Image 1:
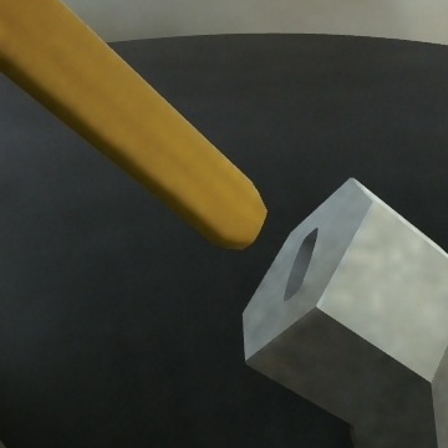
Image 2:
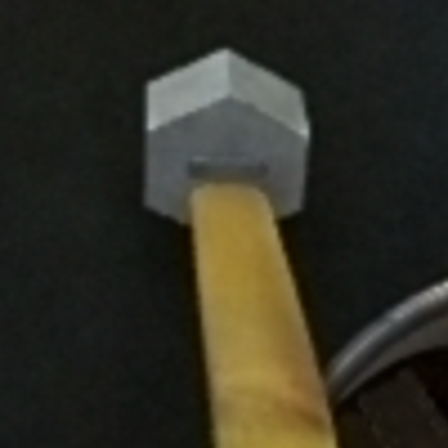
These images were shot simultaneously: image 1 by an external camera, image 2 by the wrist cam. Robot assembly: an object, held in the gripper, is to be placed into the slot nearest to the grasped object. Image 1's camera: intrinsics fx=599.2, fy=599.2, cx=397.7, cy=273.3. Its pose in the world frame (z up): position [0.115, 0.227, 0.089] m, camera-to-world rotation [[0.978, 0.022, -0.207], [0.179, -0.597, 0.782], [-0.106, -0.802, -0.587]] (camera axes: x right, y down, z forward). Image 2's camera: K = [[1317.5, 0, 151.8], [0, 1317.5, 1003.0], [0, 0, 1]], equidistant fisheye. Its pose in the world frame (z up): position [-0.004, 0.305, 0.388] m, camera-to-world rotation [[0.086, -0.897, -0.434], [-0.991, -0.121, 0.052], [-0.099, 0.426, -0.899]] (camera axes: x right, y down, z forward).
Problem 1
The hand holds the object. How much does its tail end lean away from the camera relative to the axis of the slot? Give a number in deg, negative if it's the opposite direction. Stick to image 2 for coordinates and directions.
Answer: -8
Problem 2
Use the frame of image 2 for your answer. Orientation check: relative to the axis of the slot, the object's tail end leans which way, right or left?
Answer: right
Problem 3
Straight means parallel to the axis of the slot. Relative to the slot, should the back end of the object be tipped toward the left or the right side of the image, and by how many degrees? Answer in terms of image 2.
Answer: Toward the left side, 2 degrees
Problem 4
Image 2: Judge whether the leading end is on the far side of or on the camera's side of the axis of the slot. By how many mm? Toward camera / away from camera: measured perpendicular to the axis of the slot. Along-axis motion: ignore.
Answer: 0 mm
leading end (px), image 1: (254, 229)
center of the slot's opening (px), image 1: (301, 263)
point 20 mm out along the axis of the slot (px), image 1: (224, 210)
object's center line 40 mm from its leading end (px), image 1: (87, 88)
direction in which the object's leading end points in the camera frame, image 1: [0.63, 0.60, 0.50]
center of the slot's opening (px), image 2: (225, 170)
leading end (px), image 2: (227, 191)
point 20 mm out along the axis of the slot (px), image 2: (228, 206)
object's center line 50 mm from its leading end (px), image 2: (240, 270)
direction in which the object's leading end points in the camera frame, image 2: [-0.02, -0.85, 0.53]
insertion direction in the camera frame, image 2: [0.00, -0.91, 0.41]
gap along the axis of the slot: 13 mm
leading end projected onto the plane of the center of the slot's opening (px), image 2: (225, 169)
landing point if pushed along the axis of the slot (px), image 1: (302, 262)
